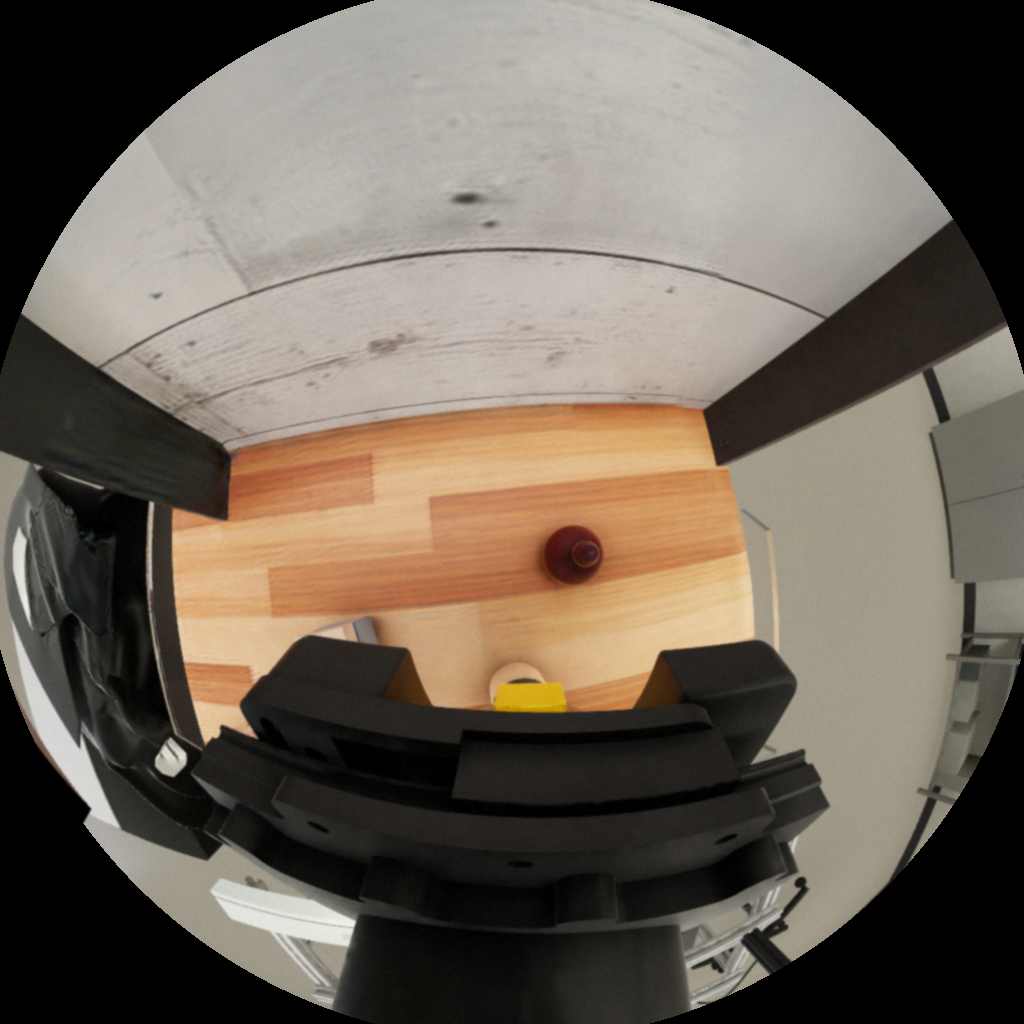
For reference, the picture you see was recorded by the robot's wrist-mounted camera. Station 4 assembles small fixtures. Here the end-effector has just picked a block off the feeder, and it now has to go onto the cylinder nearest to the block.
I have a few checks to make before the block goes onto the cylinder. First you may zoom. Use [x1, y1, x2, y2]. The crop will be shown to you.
[480, 650, 610, 780]
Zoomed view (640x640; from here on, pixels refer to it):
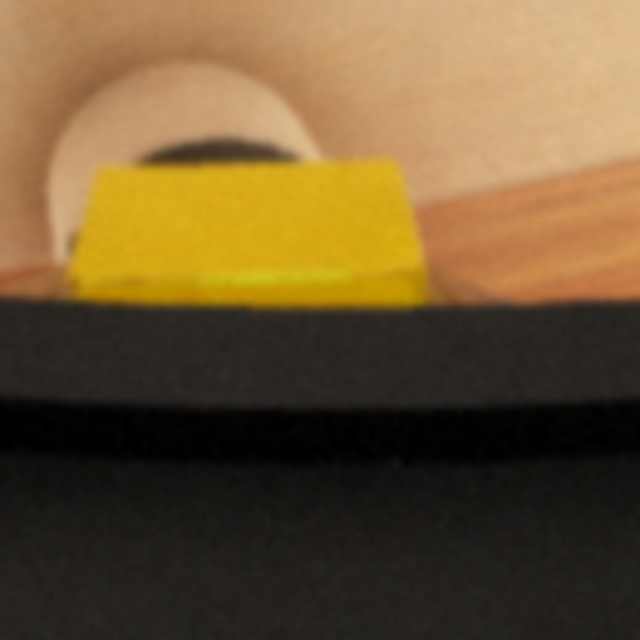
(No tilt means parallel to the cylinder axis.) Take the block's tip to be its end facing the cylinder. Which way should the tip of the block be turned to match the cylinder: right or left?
Left
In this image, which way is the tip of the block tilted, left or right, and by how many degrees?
Right, 8 degrees
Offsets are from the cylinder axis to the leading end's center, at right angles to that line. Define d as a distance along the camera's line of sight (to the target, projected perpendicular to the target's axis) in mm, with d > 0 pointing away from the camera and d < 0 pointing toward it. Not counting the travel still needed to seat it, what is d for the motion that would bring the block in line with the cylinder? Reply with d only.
-0.9
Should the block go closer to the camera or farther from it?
Closer
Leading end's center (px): x=250, y=303
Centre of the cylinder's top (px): x=216, y=276
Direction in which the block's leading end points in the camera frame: [0.05, 0.15, 0.99]
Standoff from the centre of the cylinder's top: 7.2 mm
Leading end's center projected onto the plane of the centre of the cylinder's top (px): x=239, y=276
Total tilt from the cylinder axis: 9°
